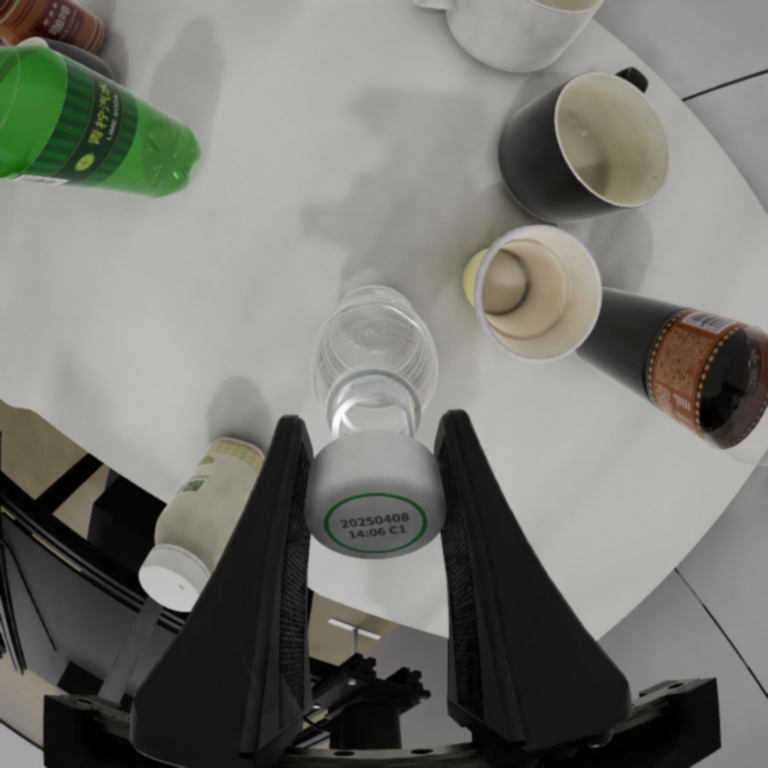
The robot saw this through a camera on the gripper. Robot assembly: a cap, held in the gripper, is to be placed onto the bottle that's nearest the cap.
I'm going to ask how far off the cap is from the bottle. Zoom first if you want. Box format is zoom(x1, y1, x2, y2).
zoom(240, 350, 480, 590)
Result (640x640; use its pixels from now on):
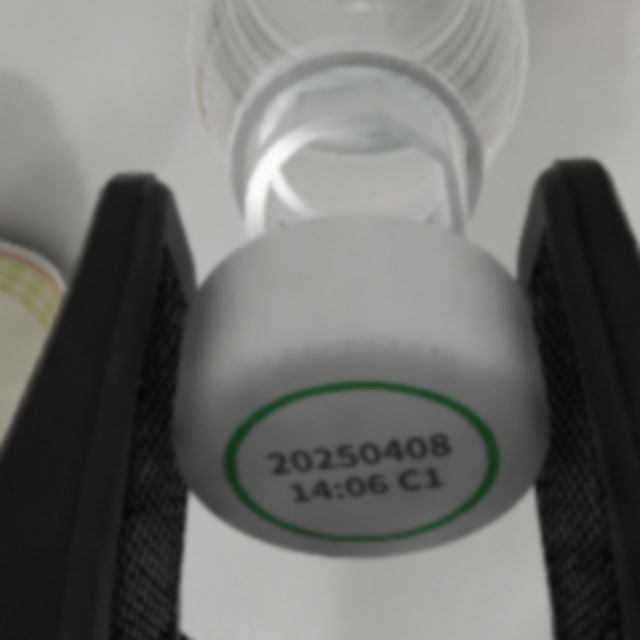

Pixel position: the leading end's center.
(358, 342)

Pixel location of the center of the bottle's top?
(356, 217)

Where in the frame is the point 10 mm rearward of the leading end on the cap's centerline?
(361, 429)

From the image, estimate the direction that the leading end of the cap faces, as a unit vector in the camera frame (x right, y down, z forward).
[-0.04, -0.55, 0.83]

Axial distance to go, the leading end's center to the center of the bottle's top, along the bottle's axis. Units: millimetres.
27 mm

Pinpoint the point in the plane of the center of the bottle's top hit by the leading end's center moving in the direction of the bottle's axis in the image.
(357, 214)

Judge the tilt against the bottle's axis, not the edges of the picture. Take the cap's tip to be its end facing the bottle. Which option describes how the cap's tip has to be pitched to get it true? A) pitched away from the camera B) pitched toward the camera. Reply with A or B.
A

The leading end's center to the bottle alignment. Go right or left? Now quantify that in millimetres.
0 mm
